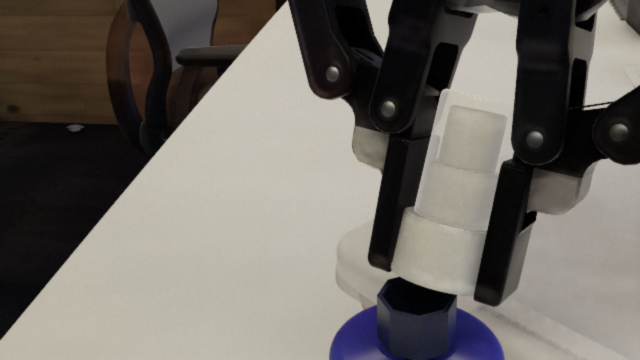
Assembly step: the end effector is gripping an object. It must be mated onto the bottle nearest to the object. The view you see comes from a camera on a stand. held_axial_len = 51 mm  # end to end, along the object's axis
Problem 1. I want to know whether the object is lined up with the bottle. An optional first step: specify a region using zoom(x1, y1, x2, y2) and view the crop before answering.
zoom(250, 40, 560, 350)
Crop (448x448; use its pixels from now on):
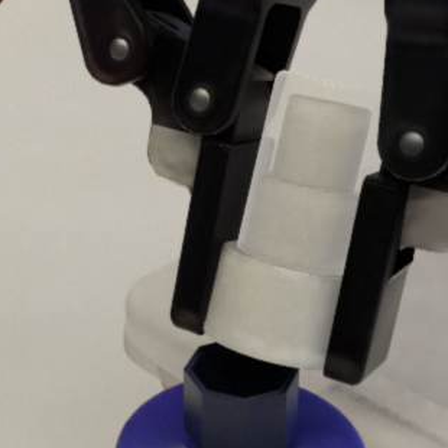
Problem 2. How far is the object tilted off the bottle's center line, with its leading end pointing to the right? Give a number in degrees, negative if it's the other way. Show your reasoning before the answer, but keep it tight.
Leading end at (274, 345)
50 mm back along its center line: (334, 86)
If it were straight, that would be at (280, 98)
The difference has a component of 57.1 px to the right
At about 5.73 px/mm, that's 57.1 / 5.73 = 10.0 mm
Its rear end leans asin(10.0 / 50) = 12° that way, so its leading end points to the left
Answer: -12
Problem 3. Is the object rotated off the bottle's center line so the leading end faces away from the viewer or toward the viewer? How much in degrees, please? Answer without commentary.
19 deg toward
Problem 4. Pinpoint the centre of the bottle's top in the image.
(241, 368)
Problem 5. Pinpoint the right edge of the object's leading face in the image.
(346, 362)
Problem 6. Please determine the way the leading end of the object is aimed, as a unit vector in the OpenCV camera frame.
[-0.20, 0.97, 0.15]
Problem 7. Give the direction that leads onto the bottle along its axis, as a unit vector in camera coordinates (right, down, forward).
[0.05, 0.90, 0.43]
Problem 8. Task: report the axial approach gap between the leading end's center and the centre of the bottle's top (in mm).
5.4
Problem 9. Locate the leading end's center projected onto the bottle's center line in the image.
(241, 344)
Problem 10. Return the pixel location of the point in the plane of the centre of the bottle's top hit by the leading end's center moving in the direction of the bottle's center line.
(273, 368)
